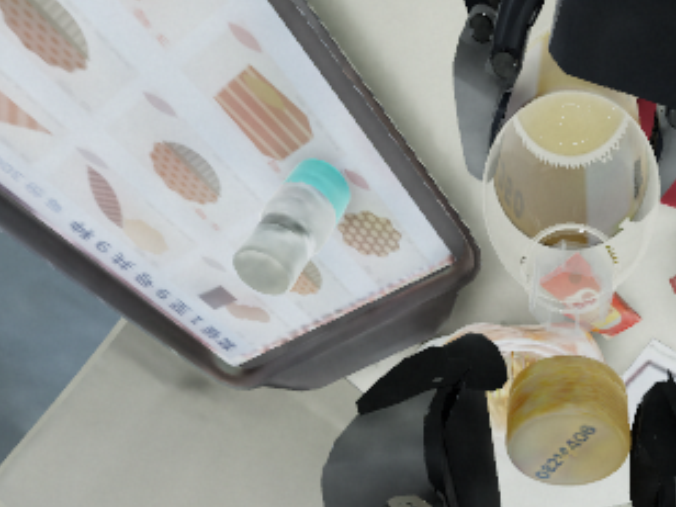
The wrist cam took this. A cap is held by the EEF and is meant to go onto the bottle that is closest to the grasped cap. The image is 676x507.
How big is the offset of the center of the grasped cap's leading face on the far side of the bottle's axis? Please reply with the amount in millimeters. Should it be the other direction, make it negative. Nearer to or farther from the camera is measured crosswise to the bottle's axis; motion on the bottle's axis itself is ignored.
+4.4
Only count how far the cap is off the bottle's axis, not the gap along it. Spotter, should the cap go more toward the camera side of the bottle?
Yes
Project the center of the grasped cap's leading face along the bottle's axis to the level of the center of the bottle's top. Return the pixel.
(569, 316)
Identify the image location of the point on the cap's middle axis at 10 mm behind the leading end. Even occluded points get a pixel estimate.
(567, 429)
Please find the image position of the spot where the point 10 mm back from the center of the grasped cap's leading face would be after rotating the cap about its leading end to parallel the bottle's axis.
(567, 429)
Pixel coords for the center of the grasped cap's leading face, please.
(567, 398)
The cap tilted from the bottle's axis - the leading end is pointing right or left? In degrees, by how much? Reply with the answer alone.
1.1 deg left
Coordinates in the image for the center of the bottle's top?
(570, 303)
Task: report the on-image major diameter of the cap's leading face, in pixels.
118
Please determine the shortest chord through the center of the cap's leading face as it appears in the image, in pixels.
83
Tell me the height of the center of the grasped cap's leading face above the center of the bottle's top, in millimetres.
32.5
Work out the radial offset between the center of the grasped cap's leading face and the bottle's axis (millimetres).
4.4
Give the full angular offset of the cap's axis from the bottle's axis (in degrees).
1.2
